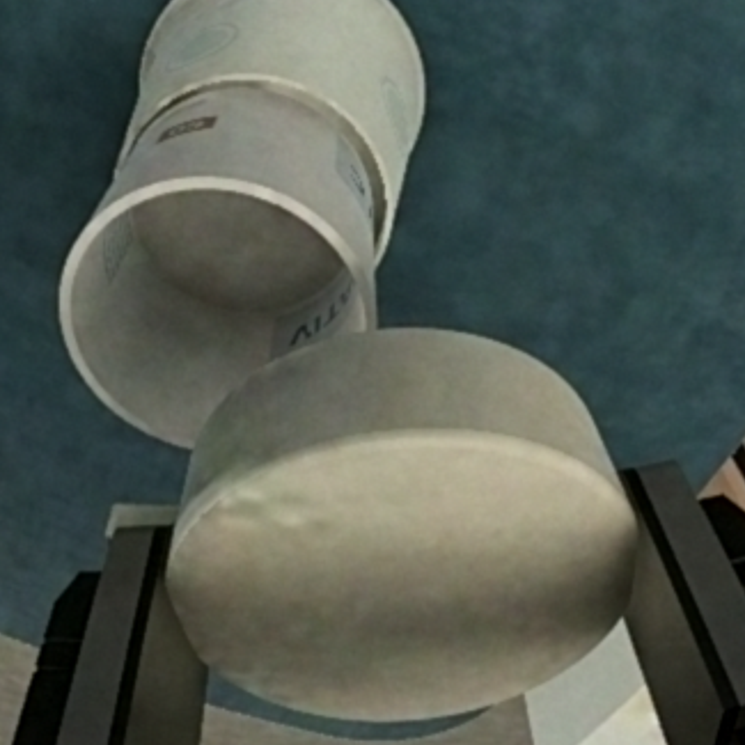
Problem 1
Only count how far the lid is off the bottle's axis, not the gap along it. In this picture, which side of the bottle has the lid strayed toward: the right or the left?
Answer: It has strayed toward the right.
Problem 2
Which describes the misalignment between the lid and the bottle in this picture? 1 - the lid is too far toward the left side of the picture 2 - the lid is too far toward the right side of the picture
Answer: 2
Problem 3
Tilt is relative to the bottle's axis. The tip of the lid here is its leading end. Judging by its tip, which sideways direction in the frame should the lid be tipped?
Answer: Right
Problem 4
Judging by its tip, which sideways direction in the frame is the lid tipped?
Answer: Left
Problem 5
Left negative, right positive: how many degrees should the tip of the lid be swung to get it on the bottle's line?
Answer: 2°
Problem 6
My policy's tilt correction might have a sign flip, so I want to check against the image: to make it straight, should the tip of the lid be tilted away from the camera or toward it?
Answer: The tip should be tilted away from the camera.
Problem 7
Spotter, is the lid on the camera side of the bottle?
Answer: No
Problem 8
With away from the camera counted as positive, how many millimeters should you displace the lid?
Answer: -6.0 mm
